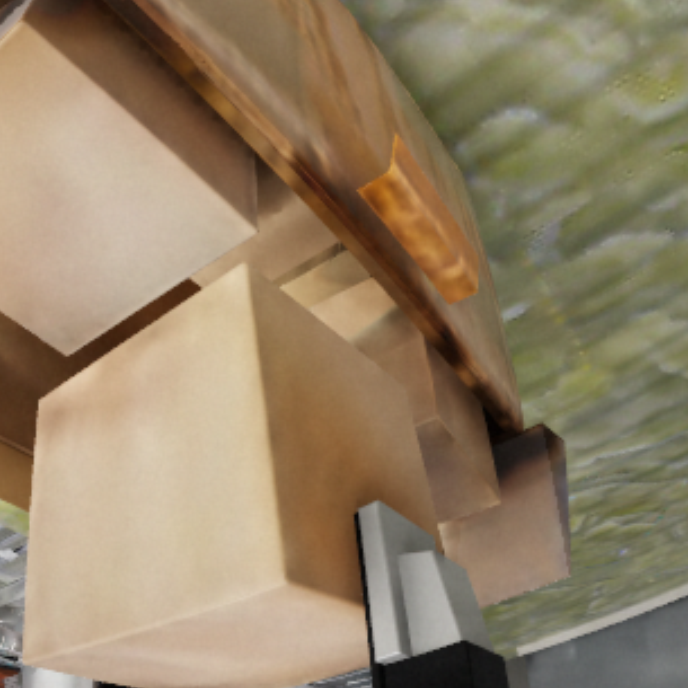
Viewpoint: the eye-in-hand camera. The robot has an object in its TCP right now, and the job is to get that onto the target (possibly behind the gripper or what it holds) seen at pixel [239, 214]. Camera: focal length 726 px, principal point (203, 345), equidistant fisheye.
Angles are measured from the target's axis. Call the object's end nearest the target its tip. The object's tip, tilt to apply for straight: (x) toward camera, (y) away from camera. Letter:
y

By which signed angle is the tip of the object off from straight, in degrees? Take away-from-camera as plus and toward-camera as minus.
-3°

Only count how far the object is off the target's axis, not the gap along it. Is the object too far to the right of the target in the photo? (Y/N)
N

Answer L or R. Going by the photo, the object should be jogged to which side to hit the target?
R

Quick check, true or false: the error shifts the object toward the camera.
True

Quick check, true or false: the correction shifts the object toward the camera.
False

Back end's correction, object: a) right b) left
b

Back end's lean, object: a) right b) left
a
